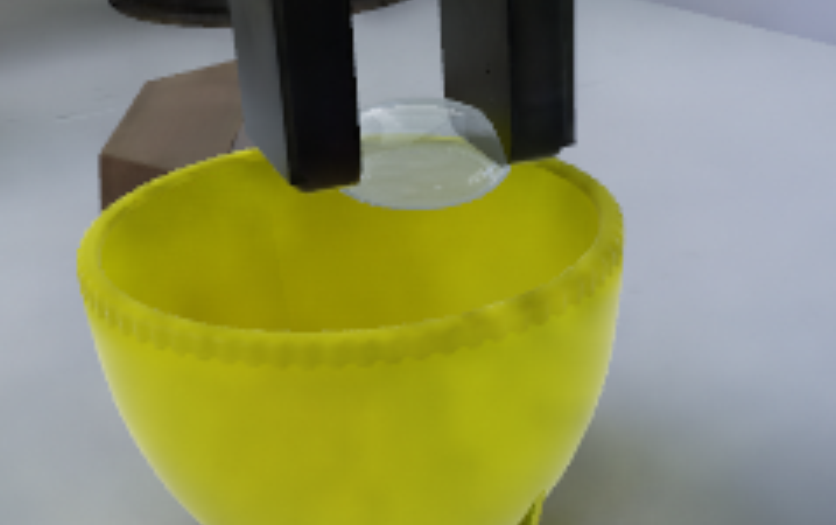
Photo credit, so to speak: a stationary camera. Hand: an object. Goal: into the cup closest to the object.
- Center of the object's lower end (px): x=418, y=177
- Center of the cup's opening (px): x=349, y=219
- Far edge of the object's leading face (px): x=414, y=141
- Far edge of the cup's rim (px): x=348, y=139
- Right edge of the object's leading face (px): x=510, y=173
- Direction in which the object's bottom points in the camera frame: [0.03, 0.79, 0.61]
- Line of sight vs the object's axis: 65.9°
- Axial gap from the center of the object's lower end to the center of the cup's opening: 4 mm
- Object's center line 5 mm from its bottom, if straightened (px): x=416, y=131
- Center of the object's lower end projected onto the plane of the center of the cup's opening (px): x=420, y=209
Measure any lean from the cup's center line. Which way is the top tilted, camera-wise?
Toward the camera.
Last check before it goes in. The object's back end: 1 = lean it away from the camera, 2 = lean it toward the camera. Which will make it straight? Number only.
1
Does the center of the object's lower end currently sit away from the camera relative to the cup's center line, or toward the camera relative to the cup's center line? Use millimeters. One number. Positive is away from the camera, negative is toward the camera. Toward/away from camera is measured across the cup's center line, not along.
1
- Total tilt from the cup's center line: 4.6°
